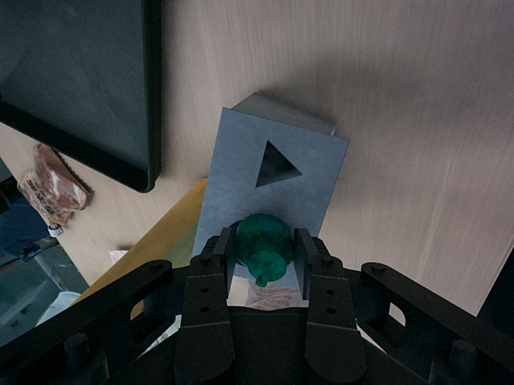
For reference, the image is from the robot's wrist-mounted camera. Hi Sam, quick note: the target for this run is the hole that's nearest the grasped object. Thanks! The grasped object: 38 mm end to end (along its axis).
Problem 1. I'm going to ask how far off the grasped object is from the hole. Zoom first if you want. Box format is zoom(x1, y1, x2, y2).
zoom(210, 170, 360, 320)
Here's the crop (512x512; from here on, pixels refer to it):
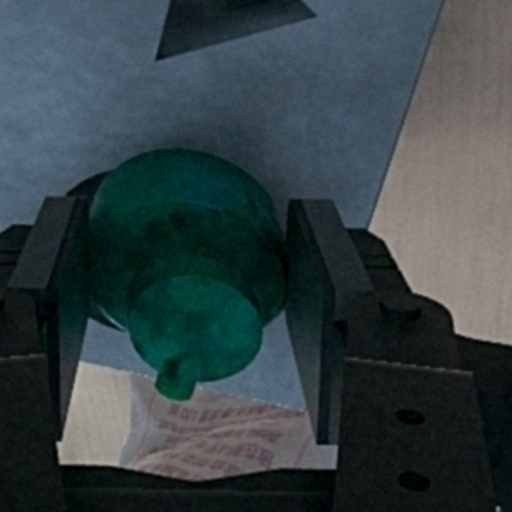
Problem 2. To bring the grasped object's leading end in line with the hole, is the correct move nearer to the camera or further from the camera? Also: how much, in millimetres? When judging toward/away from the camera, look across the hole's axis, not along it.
Further, 6 mm
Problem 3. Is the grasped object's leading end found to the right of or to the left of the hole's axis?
Right
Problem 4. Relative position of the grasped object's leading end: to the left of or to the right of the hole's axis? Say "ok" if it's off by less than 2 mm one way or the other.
Right
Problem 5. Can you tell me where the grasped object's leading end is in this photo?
(186,224)
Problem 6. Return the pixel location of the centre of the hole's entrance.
(152,254)
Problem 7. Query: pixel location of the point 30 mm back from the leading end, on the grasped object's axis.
(193,308)
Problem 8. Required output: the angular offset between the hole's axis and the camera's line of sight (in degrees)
26°
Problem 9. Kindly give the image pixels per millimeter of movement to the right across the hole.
5.4
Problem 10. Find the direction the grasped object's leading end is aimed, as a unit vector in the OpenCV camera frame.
[-0.01, -0.28, 0.96]
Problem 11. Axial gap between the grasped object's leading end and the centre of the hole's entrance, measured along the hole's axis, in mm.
0 mm
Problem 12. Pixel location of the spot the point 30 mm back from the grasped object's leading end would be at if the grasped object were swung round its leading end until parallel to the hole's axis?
(192,306)
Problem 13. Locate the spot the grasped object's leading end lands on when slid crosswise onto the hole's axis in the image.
(152,254)
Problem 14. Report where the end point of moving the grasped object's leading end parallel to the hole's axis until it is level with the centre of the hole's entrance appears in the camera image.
(186,224)
